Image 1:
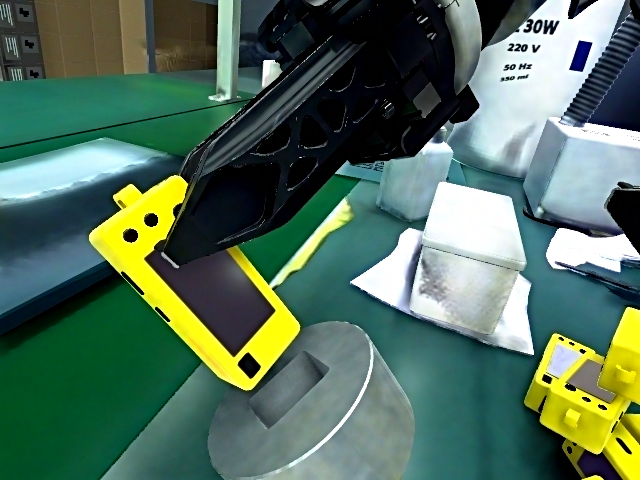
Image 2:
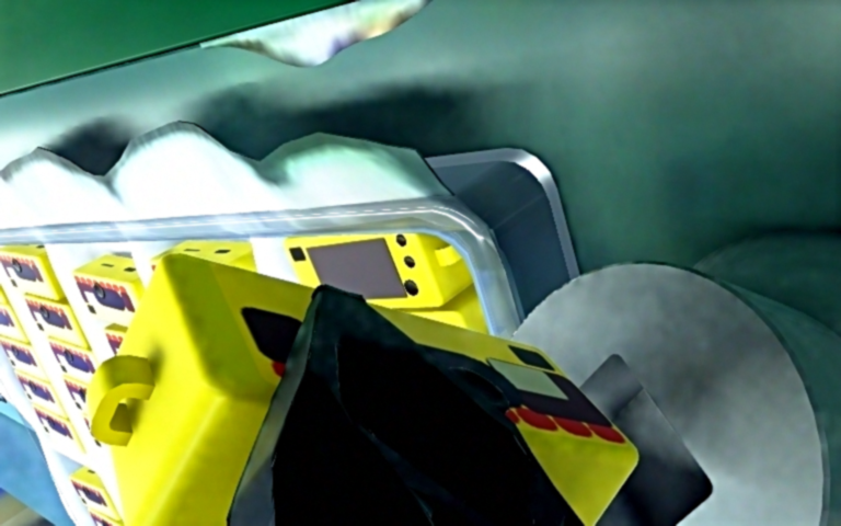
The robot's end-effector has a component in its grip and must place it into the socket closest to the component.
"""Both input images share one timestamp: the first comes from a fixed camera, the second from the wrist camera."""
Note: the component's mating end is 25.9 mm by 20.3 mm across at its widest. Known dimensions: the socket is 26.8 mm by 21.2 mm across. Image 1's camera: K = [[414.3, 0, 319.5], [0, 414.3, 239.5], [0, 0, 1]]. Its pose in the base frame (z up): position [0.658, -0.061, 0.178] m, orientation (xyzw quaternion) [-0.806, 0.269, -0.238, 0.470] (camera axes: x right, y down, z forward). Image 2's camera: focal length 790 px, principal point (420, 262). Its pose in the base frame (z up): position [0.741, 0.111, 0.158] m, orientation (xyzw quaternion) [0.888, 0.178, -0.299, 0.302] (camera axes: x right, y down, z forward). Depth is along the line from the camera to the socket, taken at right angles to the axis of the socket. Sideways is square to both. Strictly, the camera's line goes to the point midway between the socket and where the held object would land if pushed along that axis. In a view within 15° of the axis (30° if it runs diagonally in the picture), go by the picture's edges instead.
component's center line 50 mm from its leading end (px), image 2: (241, 402)
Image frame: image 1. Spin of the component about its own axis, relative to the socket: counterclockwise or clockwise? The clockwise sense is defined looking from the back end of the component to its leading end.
counterclockwise
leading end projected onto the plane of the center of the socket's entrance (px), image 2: (615, 458)
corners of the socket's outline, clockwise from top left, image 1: (245, 402), (303, 349), (331, 369), (267, 431)
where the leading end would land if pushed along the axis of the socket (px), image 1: (287, 386)
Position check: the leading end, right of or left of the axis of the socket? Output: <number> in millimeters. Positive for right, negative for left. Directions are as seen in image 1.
0
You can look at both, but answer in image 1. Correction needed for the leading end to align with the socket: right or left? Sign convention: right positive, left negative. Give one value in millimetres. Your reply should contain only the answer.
0
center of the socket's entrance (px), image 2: (616, 458)
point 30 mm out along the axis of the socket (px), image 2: (481, 444)
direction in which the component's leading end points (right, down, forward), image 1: [0.54, 0.77, 0.34]
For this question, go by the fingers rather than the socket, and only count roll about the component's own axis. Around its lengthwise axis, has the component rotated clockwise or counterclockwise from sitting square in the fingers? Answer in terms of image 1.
counterclockwise
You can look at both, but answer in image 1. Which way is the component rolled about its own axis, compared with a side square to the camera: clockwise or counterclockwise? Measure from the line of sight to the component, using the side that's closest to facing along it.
counterclockwise
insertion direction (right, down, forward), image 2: [0.75, 0.22, 0.63]
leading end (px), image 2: (555, 451)
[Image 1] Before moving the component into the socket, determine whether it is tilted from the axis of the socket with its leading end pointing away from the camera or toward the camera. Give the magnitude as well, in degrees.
away, 1 deg
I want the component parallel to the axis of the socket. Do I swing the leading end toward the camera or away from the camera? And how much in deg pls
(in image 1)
toward, 1 deg
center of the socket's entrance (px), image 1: (287, 386)
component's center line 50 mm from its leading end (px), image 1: (157, 234)
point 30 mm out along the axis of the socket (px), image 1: (235, 319)
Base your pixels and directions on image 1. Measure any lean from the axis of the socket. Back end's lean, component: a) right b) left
b
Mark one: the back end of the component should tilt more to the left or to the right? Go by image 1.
right
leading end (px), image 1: (262, 355)
